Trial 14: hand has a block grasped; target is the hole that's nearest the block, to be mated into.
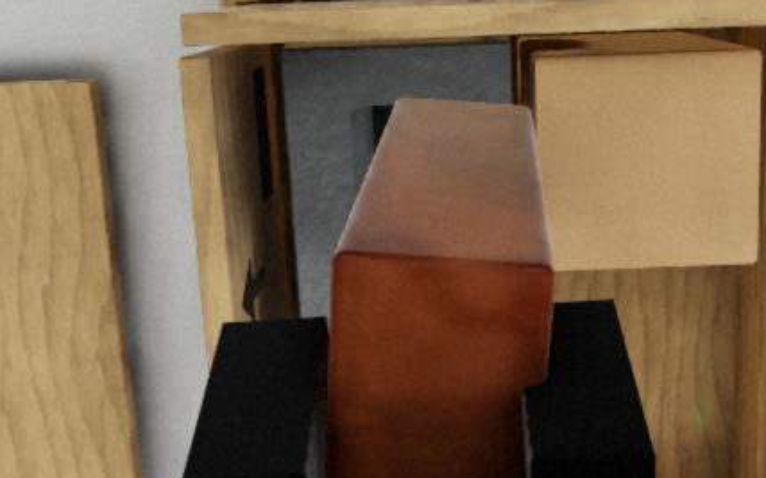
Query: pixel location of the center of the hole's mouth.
(416, 215)
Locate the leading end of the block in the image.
(456, 224)
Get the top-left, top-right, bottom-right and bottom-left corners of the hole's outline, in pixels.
(349, 106), (471, 102), (479, 319), (363, 323)
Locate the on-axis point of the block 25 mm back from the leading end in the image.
(448, 296)
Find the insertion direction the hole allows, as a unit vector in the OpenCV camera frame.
[-0.01, -0.25, 0.97]
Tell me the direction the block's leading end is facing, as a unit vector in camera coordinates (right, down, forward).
[0.01, -0.33, 0.94]
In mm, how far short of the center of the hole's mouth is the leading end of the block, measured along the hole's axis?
Hard to tell from nearly end-on: probably 11 to 29 mm. A look from the side would help.
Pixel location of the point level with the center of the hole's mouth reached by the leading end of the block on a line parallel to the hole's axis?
(458, 188)
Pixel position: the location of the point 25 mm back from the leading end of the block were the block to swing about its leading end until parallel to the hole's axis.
(453, 274)
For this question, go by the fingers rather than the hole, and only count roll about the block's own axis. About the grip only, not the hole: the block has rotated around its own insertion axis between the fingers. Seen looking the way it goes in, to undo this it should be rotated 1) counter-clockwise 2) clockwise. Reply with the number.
1
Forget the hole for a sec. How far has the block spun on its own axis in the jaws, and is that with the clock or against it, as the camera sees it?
7 degrees with the clock
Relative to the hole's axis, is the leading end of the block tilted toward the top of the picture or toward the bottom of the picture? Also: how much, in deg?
5 deg up
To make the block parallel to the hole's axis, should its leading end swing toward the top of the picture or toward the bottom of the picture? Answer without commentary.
down
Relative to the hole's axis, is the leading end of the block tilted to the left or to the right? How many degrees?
1 deg right
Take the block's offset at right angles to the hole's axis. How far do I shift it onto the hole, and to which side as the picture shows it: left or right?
5.6 mm to the left
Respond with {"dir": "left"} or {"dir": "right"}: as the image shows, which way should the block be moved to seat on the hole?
{"dir": "left"}
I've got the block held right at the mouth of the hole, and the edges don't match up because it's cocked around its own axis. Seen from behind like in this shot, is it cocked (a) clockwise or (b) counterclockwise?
a
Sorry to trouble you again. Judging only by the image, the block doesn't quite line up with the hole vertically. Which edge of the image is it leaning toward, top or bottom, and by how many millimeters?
Top, 3.6 mm
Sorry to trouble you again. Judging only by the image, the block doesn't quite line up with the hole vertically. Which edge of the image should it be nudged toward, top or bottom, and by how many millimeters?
Bottom, 3.6 mm
